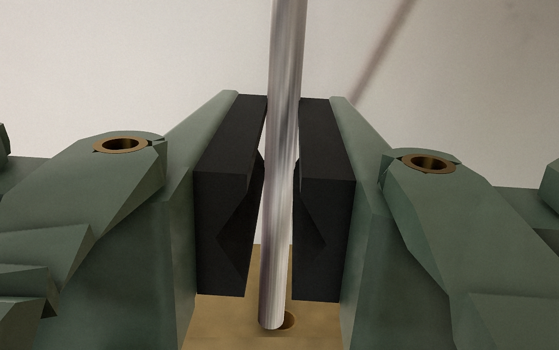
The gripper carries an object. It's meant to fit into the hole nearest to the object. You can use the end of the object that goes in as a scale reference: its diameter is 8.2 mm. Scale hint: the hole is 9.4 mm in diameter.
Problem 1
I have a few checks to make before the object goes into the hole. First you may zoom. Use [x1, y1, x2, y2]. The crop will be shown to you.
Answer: [190, 200, 340, 350]
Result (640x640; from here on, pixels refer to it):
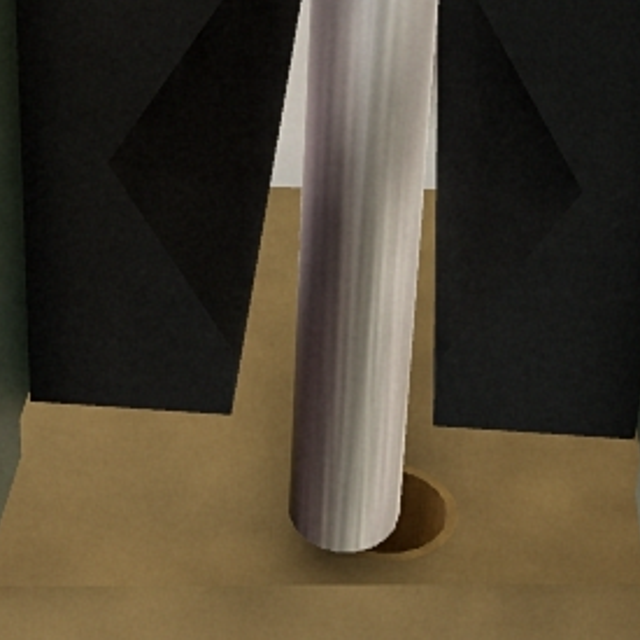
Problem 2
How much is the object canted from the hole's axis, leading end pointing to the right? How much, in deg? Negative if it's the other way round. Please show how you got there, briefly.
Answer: Leading end at (343, 513)
30 mm back along its center line: (363, 169)
If it were straight, that would be at (362, 151)
The difference has a component of 2.4 px to the right
At about 14.74 px/mm, that's 2.4 / 14.74 = 0.2 mm
Its tail end leans asin(0.2 / 30) = 0° that way
Answer: 0
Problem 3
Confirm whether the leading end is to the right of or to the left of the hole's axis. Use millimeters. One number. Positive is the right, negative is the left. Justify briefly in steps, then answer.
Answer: Leading end at (343, 513), hole at (384, 509)
Gap along the axis ≈ 0.9 mm
Pushed straight in, it lands at (342, 523)
Its miss has a component of 41.2 px to the left
Scale that way ≈ 13.35 px/mm
Offset = 41.2 / 13.35 = 3.1 mm
Answer: -3.1
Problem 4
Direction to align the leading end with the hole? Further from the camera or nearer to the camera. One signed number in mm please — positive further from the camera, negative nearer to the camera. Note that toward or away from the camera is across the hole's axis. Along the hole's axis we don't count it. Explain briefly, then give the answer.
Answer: Leading end at (343, 513), hole at (384, 509)
Gap along the axis ≈ 0.9 mm
Pushed straight in, it lands at (342, 523)
Its miss has a component of 16.3 px nearer to the camera
Scale that way ≈ 9.02 px/mm
Offset = 16.3 / 9.02 = 1.8 mm
Answer: 1.8
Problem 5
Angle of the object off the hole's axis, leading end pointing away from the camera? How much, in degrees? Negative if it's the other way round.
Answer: 5
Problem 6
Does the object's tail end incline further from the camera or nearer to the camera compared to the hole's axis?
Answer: nearer
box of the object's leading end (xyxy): [288, 474, 398, 555]
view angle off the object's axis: 46 deg
